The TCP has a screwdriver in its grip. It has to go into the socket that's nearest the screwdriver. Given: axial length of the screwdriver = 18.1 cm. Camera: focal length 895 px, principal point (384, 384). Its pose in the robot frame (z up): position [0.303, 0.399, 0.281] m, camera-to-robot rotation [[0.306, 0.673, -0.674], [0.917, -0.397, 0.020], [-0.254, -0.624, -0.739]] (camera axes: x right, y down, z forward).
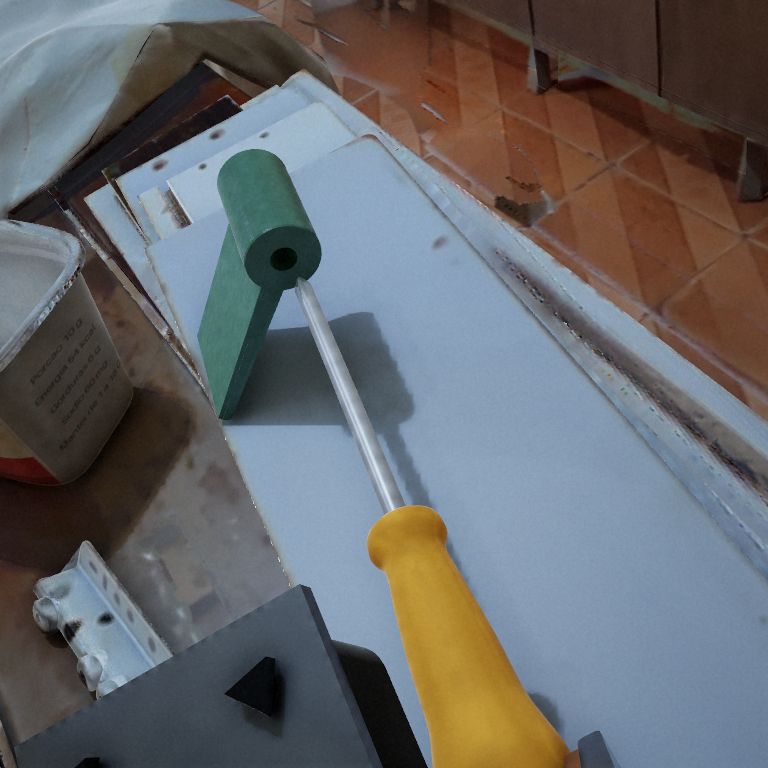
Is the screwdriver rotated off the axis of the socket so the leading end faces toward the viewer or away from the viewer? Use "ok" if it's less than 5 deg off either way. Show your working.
If it were straight, the screwdriver would be seen about 39° from end-on
It's seen about 38° from end-on
Its rear end leans 39 - 38 = 1° toward the viewer, so its leading end points away from the viewer
Answer: ok
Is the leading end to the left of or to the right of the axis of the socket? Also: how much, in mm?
Right, 1.9 mm
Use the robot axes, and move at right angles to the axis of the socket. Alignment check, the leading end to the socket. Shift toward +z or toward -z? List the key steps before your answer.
Move to the right ≈ -1.9 mm, along [0.00, 1.00, -0.04]
Move away from the viewer ≈ -4.9 mm, along [0.00, -0.04, -1.00]
z: -1.9 × -0.04 + -4.9 × -1.0 = 5.0 mm
Answer: +z
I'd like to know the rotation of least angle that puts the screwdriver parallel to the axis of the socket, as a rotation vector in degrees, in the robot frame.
[0, 1, 0]
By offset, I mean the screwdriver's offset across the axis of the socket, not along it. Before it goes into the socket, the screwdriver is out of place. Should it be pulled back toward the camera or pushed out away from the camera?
Pulled back
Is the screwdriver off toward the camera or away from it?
away
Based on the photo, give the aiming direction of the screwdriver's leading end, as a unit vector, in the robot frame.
[-1.00, 0.00, -0.02]
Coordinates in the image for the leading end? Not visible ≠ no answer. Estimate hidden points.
(298, 277)
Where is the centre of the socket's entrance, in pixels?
(283, 259)
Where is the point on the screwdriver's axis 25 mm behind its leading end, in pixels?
(321, 334)
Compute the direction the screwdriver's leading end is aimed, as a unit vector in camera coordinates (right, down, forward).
[-0.31, -0.66, 0.68]
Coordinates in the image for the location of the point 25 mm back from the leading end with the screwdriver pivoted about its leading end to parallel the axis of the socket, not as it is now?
(322, 335)
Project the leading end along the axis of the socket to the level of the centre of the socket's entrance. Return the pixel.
(295, 269)
